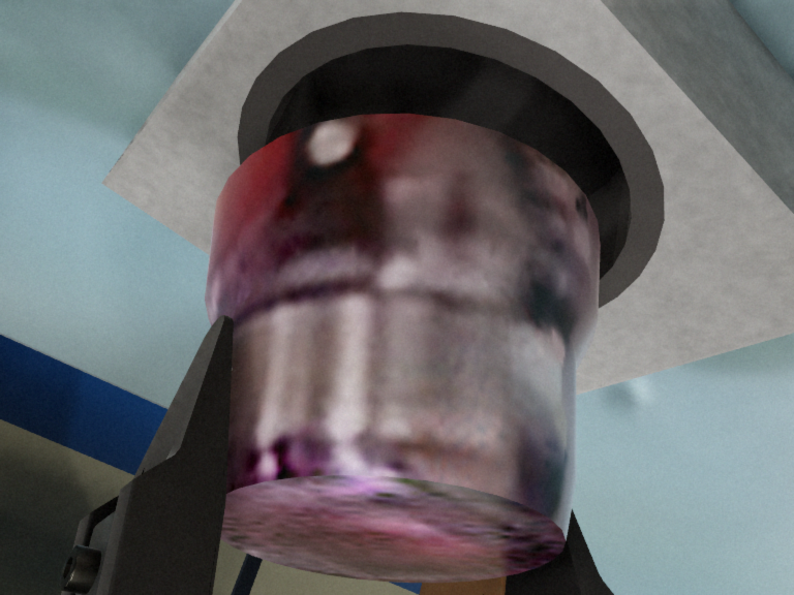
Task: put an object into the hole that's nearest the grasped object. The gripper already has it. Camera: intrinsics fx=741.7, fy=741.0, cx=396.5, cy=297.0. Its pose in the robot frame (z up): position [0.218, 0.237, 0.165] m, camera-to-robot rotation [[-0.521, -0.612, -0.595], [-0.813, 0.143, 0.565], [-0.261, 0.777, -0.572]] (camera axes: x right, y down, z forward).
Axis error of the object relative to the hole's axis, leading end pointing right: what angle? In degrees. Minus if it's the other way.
-12
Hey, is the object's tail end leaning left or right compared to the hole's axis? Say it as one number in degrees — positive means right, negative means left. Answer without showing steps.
12
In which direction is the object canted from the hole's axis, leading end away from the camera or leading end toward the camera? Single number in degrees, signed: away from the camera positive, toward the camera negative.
0
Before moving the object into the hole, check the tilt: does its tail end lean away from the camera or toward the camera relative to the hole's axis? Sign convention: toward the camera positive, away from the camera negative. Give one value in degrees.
0
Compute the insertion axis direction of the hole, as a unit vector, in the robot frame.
[0.00, 0.00, -1.00]
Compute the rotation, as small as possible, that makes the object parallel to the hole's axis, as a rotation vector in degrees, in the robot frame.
[-8, 8, 0]
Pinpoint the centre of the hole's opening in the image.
(439, 206)
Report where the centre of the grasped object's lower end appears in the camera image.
(404, 257)
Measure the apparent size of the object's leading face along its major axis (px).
386 px
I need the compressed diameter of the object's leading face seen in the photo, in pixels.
236 px
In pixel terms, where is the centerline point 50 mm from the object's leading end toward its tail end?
(388, 478)
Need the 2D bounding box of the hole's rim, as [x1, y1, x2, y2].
[265, 44, 631, 317]
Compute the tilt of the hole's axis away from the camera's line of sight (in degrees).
47°
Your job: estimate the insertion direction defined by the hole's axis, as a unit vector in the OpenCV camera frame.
[0.26, -0.78, 0.57]
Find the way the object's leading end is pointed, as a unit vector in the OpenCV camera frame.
[0.06, -0.83, 0.56]
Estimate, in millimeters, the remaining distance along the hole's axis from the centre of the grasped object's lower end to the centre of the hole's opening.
17.1 mm
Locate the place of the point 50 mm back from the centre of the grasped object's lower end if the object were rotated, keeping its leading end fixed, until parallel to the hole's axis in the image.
(333, 465)
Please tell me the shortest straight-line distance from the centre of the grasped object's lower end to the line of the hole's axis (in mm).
3.8 mm
